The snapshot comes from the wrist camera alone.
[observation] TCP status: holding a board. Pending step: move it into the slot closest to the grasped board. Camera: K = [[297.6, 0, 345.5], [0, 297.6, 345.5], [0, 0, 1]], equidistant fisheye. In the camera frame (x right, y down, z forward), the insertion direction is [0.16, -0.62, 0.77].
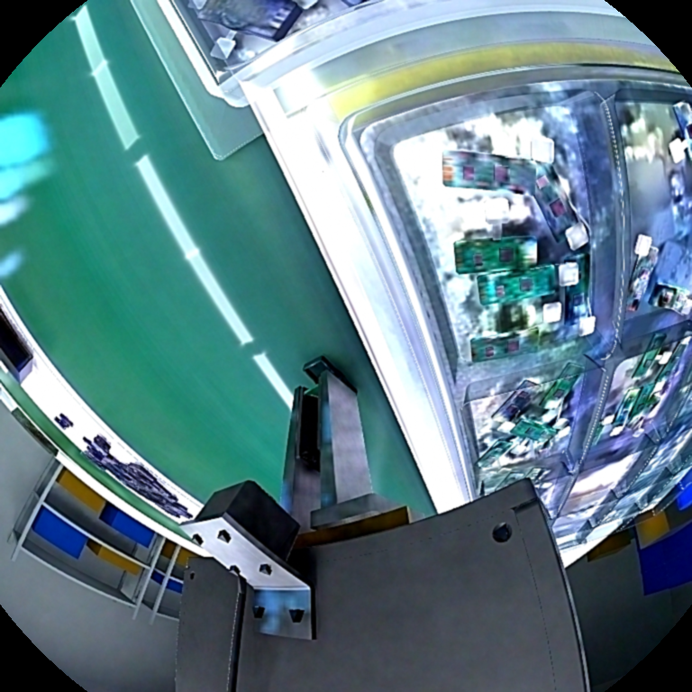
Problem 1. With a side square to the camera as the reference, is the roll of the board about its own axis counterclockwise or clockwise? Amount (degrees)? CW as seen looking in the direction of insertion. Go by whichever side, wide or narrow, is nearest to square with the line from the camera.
Counterclockwise, 32°
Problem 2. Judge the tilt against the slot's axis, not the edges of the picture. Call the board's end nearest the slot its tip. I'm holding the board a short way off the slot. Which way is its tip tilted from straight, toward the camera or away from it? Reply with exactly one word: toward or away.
toward
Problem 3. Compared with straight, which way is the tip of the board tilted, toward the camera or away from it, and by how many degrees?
Toward the camera, 13°
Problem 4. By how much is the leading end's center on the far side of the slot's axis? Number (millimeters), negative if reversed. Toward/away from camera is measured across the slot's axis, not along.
0
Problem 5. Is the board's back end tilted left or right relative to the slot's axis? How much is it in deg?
Right, 28°
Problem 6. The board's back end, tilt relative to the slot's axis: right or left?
Right
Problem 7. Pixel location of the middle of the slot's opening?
(330, 383)
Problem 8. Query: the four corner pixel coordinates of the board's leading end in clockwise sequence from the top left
(302, 392), (318, 383), (349, 393), (334, 401)
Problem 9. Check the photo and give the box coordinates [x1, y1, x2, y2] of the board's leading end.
[302, 383, 349, 401]
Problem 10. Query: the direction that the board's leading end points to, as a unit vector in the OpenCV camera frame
[-0.28, -0.81, 0.52]
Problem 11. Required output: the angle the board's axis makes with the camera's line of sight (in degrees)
66°
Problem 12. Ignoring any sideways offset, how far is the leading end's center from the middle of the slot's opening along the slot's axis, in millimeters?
8 mm
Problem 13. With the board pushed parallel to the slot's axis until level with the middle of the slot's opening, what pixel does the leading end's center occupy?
(330, 382)
